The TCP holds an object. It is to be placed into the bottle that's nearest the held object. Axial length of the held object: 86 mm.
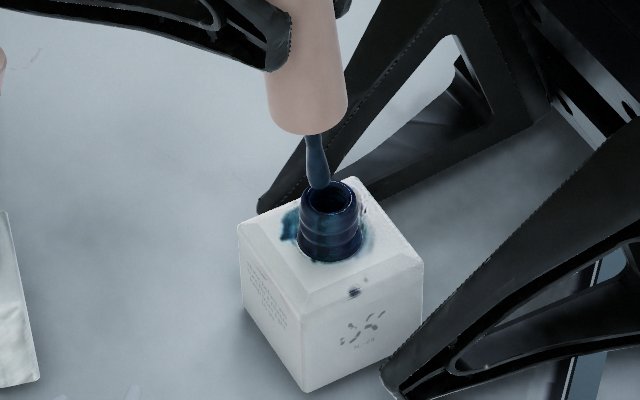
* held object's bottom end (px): (320, 184)
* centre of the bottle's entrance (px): (328, 197)
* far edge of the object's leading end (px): (319, 175)
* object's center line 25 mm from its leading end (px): (308, 105)
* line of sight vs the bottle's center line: 42°
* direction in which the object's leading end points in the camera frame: [0.09, 0.61, 0.79]
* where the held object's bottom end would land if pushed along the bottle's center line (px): (320, 193)
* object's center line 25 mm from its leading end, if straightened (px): (317, 97)

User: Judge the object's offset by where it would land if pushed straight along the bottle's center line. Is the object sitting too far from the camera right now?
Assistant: Yes

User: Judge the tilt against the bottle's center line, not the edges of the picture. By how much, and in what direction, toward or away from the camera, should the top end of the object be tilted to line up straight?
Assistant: 5° away from the camera

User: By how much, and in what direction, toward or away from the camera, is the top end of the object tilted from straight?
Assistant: 5° toward the camera

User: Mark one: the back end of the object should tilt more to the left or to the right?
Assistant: right

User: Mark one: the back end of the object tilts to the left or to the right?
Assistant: left
